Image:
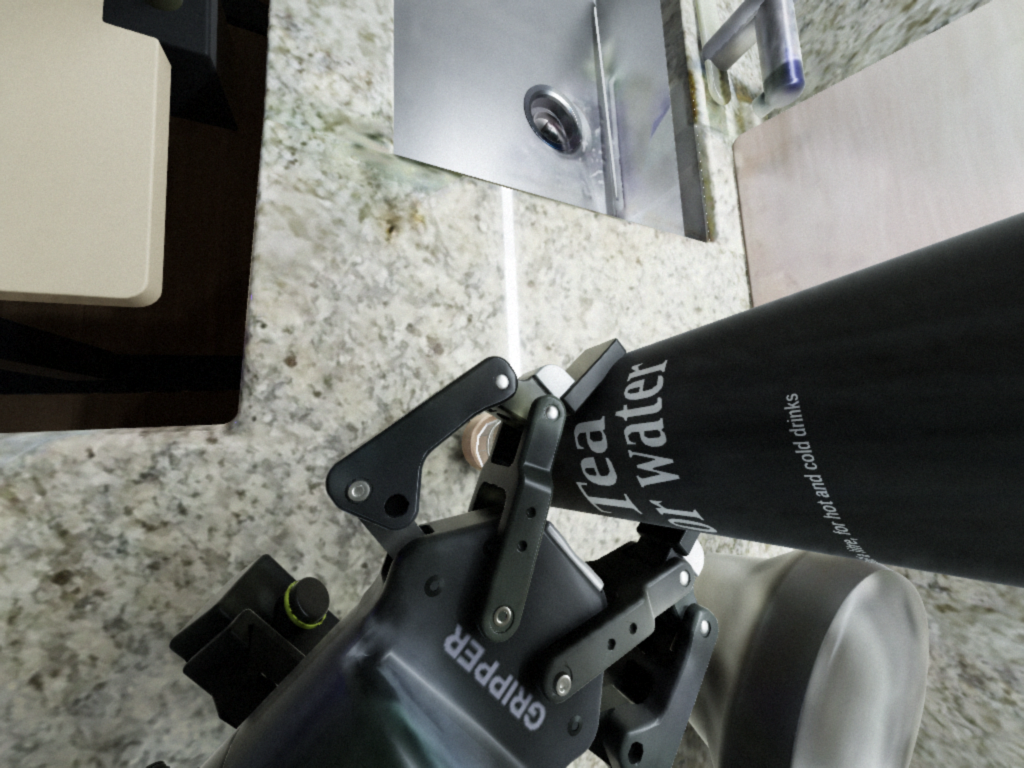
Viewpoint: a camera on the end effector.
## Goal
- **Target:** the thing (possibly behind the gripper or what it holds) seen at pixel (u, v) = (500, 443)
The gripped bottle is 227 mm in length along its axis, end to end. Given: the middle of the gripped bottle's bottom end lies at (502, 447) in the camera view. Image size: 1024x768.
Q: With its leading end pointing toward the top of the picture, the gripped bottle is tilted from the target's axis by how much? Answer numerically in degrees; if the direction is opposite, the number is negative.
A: -6

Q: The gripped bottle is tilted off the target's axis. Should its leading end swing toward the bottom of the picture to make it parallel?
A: No
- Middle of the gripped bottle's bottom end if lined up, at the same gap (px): (505, 443)
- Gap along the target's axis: 9 mm

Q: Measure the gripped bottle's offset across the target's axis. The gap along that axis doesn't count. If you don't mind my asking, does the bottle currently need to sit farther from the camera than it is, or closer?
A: farther

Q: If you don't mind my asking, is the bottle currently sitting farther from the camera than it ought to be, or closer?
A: closer

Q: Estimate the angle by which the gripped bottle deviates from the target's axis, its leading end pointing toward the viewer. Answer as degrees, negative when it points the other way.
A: +5

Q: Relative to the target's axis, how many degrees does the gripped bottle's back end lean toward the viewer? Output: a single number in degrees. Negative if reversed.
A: -5
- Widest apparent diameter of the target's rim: 58 px
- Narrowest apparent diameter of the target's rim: 51 px
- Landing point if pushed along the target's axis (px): (497, 446)
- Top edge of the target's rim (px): (503, 414)
